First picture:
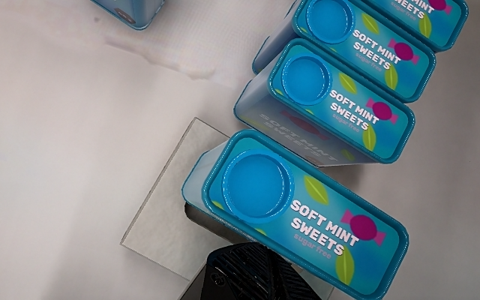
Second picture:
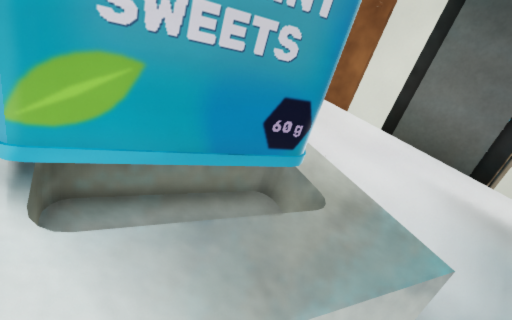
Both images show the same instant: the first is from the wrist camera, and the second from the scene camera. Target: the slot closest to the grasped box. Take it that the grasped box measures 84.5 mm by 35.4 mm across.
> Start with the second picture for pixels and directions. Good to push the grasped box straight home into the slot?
No. Shift the grasped box 11.1 mm right. Then guide it straight in.
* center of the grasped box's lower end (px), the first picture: [250, 206]
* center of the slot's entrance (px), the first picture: [255, 219]
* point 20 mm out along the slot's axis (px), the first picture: [263, 223]
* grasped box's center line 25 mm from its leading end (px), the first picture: [261, 208]
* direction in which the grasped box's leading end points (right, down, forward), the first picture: [-0.21, 0.09, 0.97]
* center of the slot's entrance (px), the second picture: [199, 177]
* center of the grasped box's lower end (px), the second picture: [172, 135]
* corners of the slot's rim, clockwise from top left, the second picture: [39, 141], [280, 151], [336, 208], [20, 236]
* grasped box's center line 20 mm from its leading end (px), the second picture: [182, 70]
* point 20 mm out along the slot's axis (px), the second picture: [213, 122]
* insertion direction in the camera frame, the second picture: [-0.28, 0.85, 0.45]
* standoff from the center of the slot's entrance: 12.5 mm
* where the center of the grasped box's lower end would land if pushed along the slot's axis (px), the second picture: [166, 169]
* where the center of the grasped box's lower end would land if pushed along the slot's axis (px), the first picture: [246, 205]

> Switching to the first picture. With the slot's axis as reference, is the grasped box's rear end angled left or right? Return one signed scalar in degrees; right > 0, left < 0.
0
